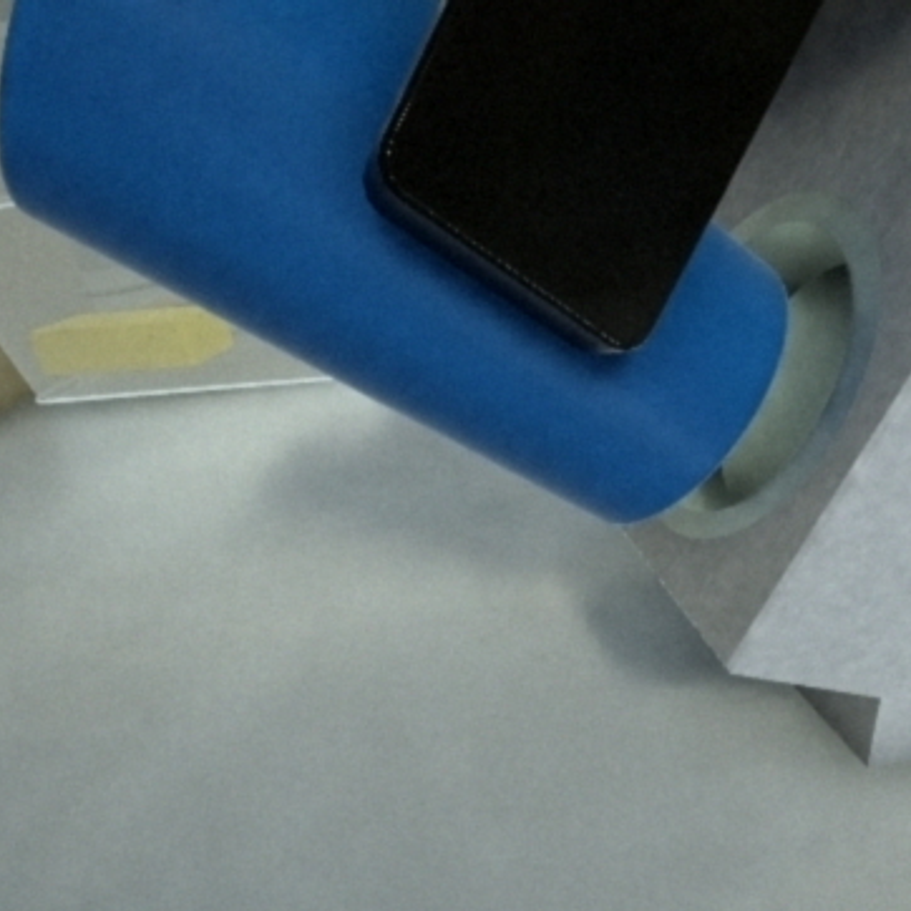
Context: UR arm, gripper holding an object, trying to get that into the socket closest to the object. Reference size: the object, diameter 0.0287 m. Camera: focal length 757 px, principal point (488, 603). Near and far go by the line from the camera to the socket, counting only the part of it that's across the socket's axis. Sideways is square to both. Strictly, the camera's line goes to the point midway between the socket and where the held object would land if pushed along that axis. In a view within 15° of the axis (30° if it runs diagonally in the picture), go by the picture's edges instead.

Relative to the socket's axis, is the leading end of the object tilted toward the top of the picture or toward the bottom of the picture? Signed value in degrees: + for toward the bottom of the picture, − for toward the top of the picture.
+12
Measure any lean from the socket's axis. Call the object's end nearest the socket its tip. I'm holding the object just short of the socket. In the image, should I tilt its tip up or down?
Up
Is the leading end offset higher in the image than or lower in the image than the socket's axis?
lower
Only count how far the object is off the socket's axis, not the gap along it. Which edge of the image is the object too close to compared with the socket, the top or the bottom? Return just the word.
bottom
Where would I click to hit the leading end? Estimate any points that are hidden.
(676, 400)
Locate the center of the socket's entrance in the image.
(734, 372)
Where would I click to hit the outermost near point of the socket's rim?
(828, 399)
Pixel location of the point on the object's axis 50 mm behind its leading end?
(189, 84)
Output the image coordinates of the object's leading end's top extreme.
(759, 266)
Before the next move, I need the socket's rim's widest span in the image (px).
310 px
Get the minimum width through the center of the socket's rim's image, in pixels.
166 px
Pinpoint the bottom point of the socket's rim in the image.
(680, 504)
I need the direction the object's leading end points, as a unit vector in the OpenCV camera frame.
[0.84, 0.37, 0.40]
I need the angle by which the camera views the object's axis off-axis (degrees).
61 deg
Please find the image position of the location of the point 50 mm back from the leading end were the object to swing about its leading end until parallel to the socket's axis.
(148, 230)
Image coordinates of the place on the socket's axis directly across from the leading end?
(690, 356)
